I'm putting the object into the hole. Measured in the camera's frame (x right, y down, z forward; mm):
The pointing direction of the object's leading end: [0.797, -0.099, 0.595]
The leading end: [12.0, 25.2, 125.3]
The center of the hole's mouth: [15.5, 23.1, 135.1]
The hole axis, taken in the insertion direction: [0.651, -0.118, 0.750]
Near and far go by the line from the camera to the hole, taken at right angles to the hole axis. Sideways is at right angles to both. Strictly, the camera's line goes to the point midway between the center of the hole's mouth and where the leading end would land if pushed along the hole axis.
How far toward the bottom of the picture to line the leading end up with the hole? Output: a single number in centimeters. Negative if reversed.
-0.26
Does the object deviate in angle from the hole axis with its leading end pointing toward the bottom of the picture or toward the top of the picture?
down
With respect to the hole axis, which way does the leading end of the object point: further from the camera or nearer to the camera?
nearer
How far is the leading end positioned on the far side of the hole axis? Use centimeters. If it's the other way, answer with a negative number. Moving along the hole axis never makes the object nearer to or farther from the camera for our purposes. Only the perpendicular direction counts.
-0.30
